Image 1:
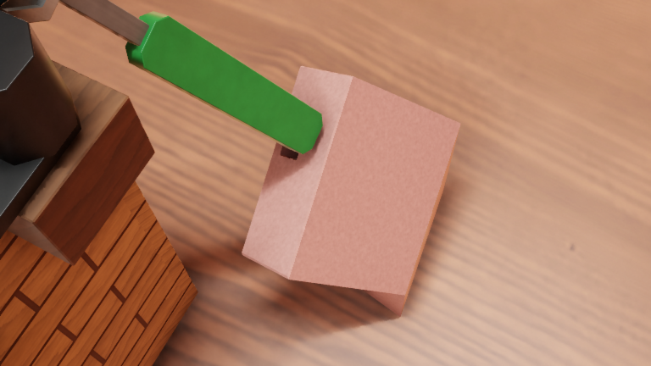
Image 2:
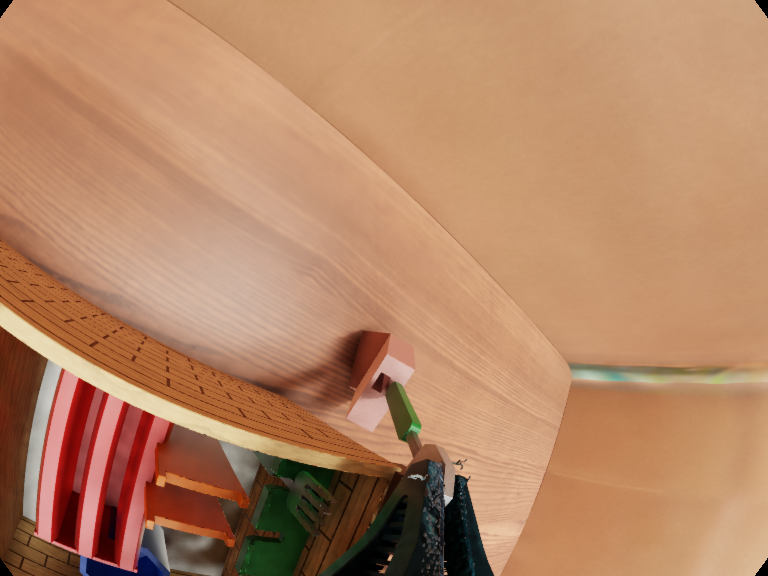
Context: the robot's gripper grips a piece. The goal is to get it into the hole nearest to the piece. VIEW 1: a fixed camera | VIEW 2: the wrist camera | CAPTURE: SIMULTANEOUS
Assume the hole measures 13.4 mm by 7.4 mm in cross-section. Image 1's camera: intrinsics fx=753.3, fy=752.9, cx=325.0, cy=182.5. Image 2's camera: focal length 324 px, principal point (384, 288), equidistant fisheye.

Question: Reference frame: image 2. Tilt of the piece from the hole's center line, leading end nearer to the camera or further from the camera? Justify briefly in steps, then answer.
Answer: Leading end at (393, 388)
50 mm back along its center line: (406, 423)
If it were straight, that would be at (389, 428)
The difference has a component of 5.9 px nearer to the camera
At about 1.65 px/mm, that's 5.9 / 1.65 = 3.6 mm
Its rear end leans asin(3.6 / 50) = 4° that way, so its leading end points further from the camera
Answer: further
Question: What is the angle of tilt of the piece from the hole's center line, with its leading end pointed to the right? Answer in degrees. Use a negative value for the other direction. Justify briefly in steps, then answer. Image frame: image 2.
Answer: Leading end at (393, 388)
50 mm back along its center line: (406, 423)
If it were straight, that would be at (389, 428)
The difference has a component of 16.8 px to the right
At about 1.97 px/mm, that's 16.8 / 1.97 = 8.5 mm
Its rear end leans asin(8.5 / 50) = 10° that way, so its leading end points to the left
Answer: -10
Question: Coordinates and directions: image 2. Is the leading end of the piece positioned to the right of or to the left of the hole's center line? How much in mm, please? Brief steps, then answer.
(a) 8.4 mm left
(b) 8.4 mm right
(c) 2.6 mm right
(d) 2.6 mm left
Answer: Leading end at (393, 388), hole at (380, 382)
Gap along the axis ≈ 2.5 mm
Pushed straight in, it lands at (393, 387)
Its miss has a component of 12.7 px to the right
Scale that way ≈ 1.52 px/mm
Offset = 12.7 / 1.52 = 8.4 mm
Answer: b
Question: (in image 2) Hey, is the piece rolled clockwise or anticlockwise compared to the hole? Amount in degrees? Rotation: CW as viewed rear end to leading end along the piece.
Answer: 3° clockwise
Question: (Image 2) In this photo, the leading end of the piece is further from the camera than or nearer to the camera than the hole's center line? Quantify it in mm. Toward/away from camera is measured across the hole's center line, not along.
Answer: 2.1 mm further
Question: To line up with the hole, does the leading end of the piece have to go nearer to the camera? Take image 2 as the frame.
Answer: yes
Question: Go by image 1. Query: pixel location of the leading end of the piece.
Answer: (310, 134)
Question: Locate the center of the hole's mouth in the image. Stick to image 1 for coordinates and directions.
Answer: (295, 135)
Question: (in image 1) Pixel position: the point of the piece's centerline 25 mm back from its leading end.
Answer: (252, 100)
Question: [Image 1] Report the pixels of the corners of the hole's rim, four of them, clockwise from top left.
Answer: (293, 109), (310, 114), (296, 160), (279, 155)
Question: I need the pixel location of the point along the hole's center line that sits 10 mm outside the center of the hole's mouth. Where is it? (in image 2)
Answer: (379, 388)
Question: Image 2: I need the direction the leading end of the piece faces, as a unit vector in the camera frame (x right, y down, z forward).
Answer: [-0.11, -0.06, 0.99]
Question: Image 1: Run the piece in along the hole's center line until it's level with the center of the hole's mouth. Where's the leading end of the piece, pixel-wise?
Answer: (316, 136)
